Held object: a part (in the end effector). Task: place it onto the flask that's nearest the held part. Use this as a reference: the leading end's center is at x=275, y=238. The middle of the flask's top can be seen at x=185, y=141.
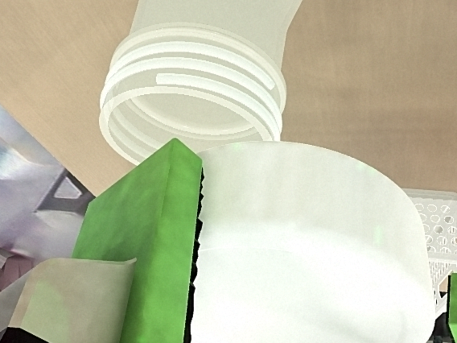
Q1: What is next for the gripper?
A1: Tilt the part's rear end 15.0° away from the camera, pivoting on its leading end. Move the part 23.5 mm left and 16.6 mm away from the camera. Then slide it straight on.

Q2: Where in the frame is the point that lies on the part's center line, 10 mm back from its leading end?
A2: x=270, y=281

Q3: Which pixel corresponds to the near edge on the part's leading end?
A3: x=309, y=140

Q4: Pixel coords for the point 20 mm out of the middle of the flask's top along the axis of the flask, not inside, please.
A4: x=170, y=212

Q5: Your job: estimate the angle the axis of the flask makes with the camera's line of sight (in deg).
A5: 59.6

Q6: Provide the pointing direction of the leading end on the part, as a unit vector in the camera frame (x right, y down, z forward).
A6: [0.18, -0.75, 0.64]

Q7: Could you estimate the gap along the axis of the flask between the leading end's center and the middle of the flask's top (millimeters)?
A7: 28.5
